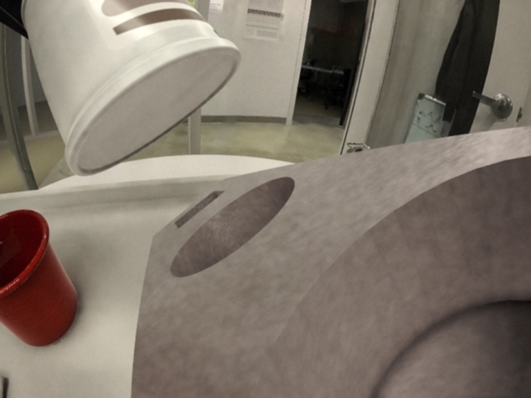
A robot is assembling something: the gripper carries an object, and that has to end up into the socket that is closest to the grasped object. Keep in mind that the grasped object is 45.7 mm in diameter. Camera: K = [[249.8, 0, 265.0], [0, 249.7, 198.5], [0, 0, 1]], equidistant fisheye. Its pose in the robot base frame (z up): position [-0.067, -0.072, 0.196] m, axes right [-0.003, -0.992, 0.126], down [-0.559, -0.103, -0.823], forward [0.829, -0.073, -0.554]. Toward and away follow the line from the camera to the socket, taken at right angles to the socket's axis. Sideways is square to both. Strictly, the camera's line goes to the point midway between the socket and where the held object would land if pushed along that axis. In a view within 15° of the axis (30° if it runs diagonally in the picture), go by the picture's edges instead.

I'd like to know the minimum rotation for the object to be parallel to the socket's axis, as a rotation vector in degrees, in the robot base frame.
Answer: [0, -1, 1]
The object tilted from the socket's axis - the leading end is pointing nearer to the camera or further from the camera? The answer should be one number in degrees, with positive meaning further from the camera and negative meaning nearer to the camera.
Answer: -0.8
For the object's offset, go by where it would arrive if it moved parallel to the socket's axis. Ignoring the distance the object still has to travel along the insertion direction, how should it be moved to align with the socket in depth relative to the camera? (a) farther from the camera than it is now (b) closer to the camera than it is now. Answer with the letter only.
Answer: a
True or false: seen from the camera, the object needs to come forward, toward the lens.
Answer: False
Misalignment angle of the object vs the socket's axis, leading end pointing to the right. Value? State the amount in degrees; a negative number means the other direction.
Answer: -0.7
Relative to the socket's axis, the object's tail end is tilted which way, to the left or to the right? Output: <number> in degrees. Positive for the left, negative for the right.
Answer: -0.7
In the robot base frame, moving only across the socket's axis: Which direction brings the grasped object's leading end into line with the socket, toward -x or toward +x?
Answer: +x
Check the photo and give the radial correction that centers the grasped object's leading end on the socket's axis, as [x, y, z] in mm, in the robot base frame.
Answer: [19.2, 6.4, -11.8]
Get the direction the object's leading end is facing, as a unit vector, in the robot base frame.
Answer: [-0.25, -0.65, -0.72]
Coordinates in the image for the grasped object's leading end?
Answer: (159, 116)
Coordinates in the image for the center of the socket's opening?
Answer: (228, 222)
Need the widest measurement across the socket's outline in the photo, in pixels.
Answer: 154 px
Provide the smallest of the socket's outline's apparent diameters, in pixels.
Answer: 41 px
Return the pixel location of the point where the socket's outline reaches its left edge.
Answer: (170, 267)
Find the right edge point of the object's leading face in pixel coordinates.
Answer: (240, 66)
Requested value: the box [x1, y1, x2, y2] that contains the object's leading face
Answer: [71, 48, 242, 177]
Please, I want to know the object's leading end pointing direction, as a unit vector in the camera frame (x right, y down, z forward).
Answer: [0.55, 0.80, 0.24]
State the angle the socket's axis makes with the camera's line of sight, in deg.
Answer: 75.7°
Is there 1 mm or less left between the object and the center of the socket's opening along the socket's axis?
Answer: No
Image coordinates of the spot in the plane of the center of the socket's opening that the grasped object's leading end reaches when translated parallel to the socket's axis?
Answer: (248, 237)
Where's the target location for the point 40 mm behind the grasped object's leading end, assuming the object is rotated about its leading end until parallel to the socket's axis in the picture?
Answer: (89, 8)
